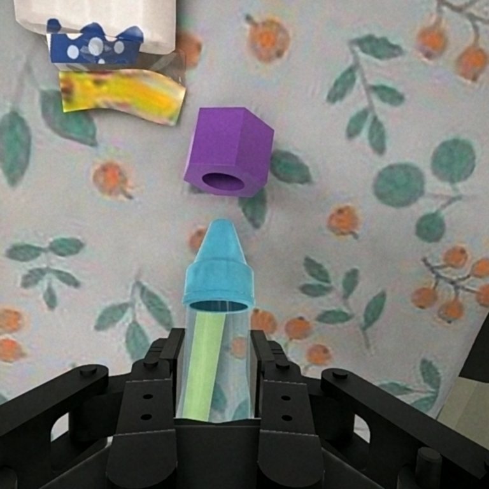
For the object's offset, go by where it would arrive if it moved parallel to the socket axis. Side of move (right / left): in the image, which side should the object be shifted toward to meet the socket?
Left

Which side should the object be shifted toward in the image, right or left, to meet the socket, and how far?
Left, 3 mm

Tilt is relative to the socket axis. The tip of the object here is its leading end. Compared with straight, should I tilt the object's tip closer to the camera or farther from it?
Closer to the camera.

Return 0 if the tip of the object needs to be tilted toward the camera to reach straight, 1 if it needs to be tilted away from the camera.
0

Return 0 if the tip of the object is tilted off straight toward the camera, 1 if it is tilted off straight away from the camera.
1

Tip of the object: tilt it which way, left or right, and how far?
7° to the right
